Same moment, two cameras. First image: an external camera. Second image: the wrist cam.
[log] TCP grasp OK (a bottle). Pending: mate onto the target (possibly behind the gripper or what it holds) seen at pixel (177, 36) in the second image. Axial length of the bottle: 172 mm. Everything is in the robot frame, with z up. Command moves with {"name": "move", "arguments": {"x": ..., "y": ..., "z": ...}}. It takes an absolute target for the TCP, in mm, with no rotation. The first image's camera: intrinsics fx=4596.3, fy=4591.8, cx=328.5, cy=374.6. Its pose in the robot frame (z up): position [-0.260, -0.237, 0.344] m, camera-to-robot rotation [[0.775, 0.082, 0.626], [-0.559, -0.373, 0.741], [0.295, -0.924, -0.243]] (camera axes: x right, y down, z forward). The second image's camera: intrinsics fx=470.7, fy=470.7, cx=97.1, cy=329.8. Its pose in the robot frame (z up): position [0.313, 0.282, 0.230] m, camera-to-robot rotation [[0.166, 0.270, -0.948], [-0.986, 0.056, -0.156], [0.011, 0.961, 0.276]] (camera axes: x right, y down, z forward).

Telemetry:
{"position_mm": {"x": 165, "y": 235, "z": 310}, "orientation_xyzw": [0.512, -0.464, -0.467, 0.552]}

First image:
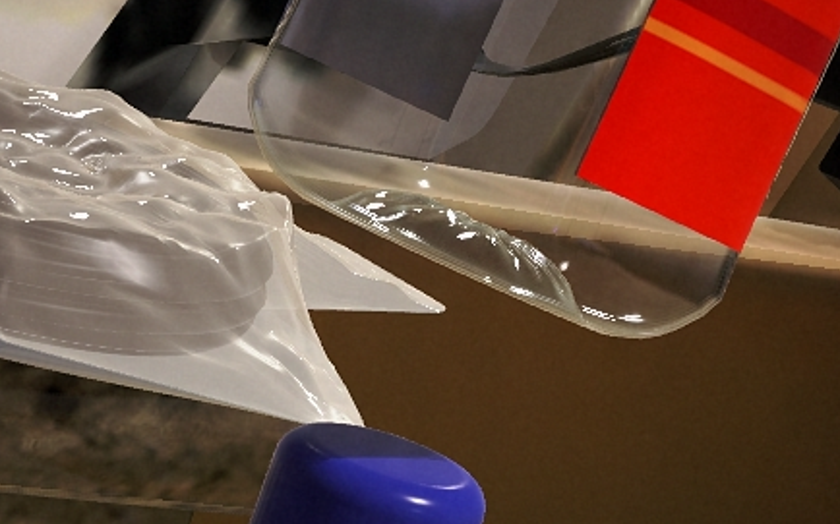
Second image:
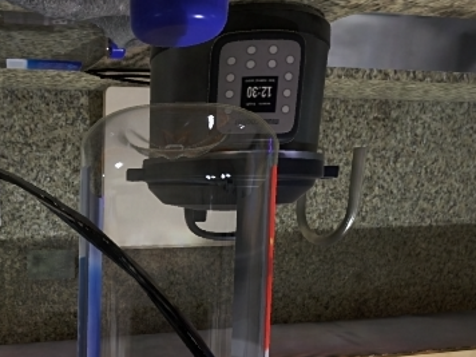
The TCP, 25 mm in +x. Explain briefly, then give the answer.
Now at {"x": 165, "y": 235, "z": 310}
Move by {"x": 25, "y": 0, "z": 0}
x: 165 + 25 = 190
y: 235 + 0 = 235
z: 310 + 0 = 310
Answer: {"name": "move", "arguments": {"x": 190, "y": 235, "z": 310}}
